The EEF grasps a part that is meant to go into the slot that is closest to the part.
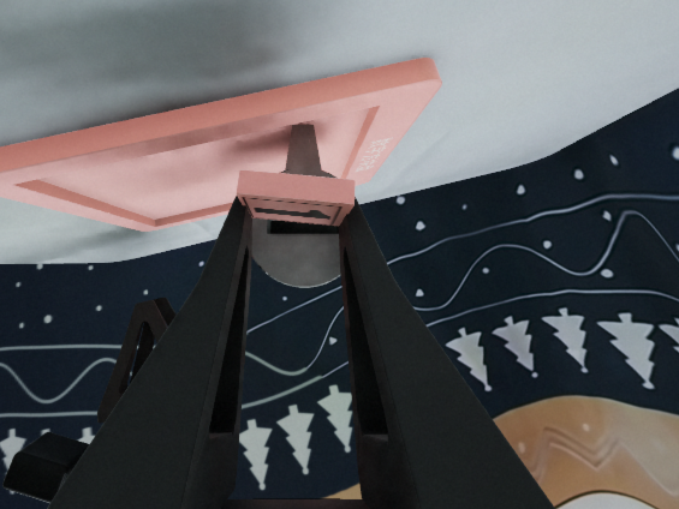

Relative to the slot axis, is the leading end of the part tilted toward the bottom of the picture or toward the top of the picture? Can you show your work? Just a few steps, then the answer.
Leading end at (295,212)
30 mm back along its center line: (295,186)
If it were straight, that would be at (293,194)
The difference has a component of 7.7 px toward the top of the picture
At about 3.9 px/mm, that's 7.7 / 3.9 = 2.0 mm
Its tail end leans asin(2.0 / 30) = 4° that way, so its leading end points toward the bottom of the picture
=> Down
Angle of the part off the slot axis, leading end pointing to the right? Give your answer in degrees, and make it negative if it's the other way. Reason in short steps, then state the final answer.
Leading end at (295,212)
30 mm back along its center line: (295,186)
If it were straight, that would be at (293,194)
The difference has a component of 2.1 px to the right
At about 3.97 px/mm, that's 2.1 / 3.97 = 0.5 mm
Its tail end leans asin(0.5 / 30) = 1° that way, so its leading end points to the left
=> -1
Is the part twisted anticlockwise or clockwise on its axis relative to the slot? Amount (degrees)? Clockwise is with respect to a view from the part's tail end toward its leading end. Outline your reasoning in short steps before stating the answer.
Across its leading end, its midline runs from (250,207) to (341,216)
Matched to the slot, that would run from (249,212) to (341,212)
So it's rolled about 5° clockwise
=> Clockwise, 5°
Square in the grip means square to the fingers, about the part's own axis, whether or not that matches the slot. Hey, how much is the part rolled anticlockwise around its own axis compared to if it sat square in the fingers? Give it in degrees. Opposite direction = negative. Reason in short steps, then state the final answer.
Across its leading end, its midline runs from (250,207) to (341,216)
Square in the fingers, that would run from (249,212) to (341,211)
So it's rolled about 6° clockwise
=> -6
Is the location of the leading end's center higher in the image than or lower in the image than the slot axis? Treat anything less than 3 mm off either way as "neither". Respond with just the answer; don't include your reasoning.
neither
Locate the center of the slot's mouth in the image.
(303,224)
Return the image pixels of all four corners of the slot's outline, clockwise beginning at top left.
(267,215), (340,215), (341,233), (267,234)
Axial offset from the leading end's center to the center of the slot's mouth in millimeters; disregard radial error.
Unclear from nearly end-on: about 31 to 48 mm. A look from the side would settle it.
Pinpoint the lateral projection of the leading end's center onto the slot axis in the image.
(304,211)
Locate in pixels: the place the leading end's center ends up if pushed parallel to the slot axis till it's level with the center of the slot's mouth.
(296,225)
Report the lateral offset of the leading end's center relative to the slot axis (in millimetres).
3.0 mm
